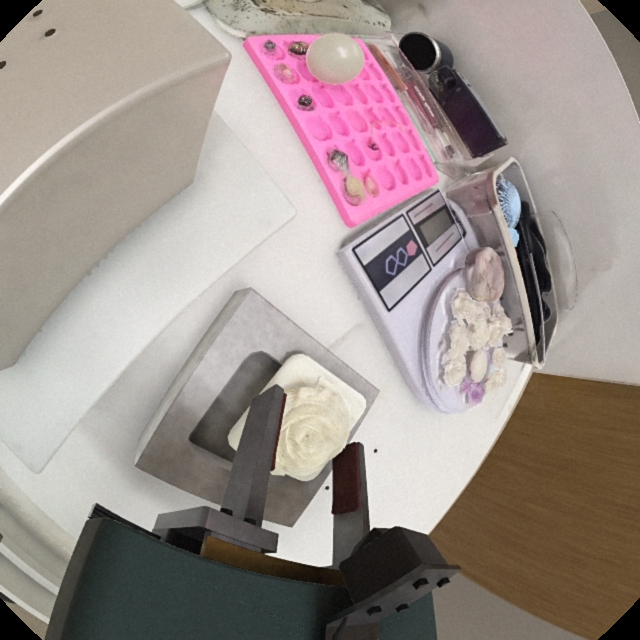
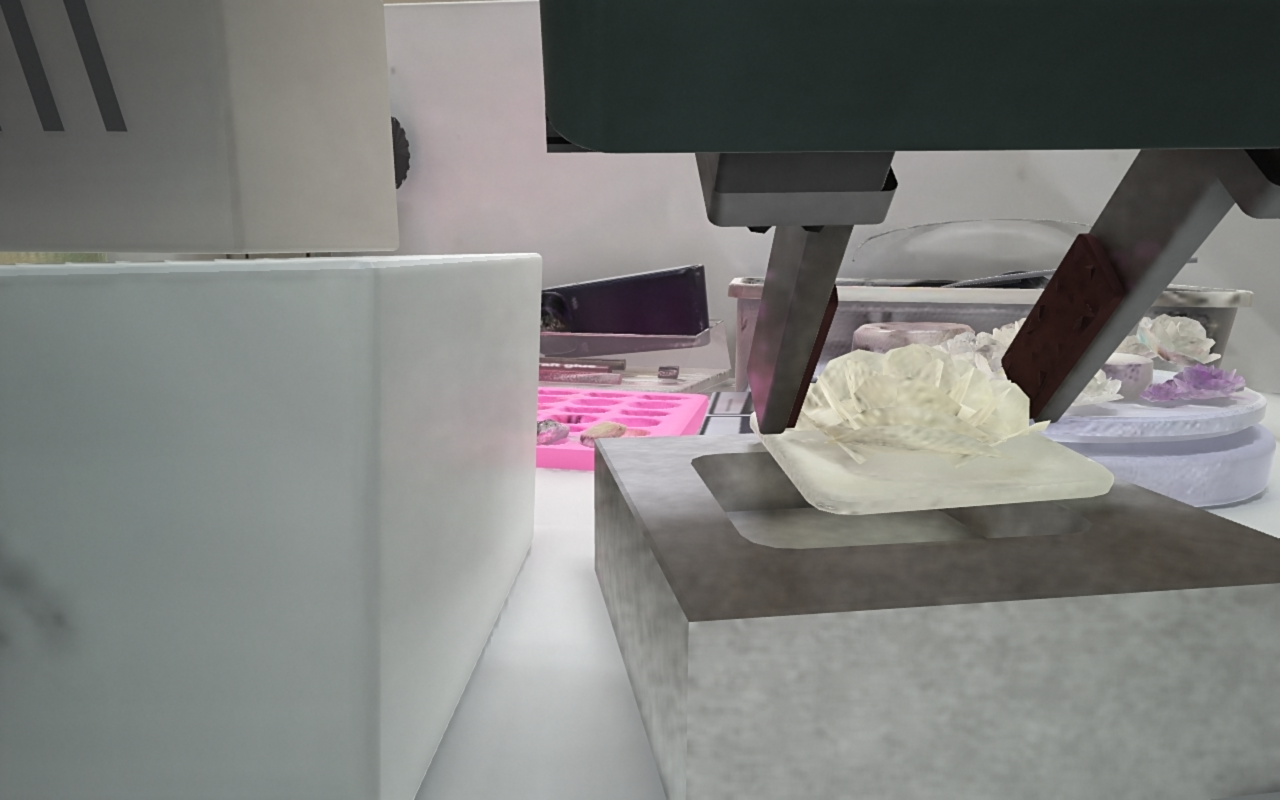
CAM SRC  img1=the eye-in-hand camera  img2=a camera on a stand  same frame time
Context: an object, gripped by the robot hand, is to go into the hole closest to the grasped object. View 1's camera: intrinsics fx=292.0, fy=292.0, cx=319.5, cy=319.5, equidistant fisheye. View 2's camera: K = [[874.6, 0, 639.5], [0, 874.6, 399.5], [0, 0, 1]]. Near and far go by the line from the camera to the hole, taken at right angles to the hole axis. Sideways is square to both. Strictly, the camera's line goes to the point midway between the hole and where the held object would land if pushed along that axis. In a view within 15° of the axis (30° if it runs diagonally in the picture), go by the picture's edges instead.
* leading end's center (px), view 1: (300, 421)
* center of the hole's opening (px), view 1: (265, 424)
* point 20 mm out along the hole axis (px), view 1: (279, 438)
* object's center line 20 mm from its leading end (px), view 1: (315, 436)
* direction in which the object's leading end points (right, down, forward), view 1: [-0.43, -0.09, 0.90]
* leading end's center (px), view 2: (904, 453)
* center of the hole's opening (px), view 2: (860, 487)
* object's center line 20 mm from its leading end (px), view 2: (911, 365)
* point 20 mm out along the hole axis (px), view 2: (865, 391)
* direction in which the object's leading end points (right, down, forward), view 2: [0.01, 0.96, 0.26]
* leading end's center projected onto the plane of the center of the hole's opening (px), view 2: (903, 470)
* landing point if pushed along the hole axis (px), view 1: (298, 418)
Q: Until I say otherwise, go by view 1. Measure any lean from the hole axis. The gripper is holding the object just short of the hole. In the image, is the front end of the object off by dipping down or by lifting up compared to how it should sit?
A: up
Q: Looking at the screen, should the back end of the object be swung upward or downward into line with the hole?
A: upward
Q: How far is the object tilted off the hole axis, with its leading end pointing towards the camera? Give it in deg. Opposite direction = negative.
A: -1
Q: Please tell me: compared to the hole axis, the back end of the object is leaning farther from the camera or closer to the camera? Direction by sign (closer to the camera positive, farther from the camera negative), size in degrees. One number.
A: 1
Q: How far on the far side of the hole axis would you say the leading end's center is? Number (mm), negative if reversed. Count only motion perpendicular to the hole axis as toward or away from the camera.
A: 12.9
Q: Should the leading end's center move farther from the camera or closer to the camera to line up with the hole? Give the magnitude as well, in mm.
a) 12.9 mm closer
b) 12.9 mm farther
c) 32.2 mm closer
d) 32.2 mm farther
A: a
